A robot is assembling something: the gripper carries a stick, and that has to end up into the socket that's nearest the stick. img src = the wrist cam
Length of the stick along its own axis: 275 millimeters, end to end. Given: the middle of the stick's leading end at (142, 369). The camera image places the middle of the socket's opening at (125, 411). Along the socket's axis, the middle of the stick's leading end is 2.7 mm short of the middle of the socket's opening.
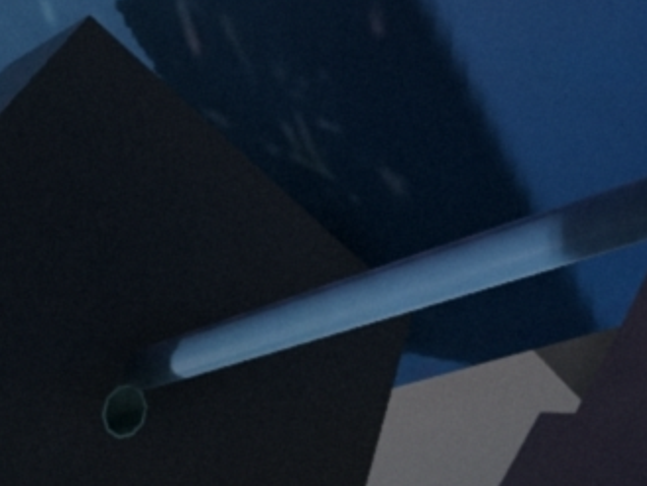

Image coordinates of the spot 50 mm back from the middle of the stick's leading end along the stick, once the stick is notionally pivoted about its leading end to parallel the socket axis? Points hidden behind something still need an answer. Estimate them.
(343, 301)
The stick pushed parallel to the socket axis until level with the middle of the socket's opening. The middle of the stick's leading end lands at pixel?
(132, 372)
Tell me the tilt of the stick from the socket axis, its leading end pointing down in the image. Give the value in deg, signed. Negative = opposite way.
-1
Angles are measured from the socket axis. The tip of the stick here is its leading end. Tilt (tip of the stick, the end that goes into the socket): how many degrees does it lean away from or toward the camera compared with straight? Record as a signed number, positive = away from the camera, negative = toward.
5°
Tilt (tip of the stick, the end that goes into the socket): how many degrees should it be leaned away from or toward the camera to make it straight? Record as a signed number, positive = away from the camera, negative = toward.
-5°
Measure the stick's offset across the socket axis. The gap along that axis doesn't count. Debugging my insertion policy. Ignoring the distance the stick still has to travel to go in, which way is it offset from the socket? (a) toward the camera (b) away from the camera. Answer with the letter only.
b
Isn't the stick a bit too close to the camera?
No
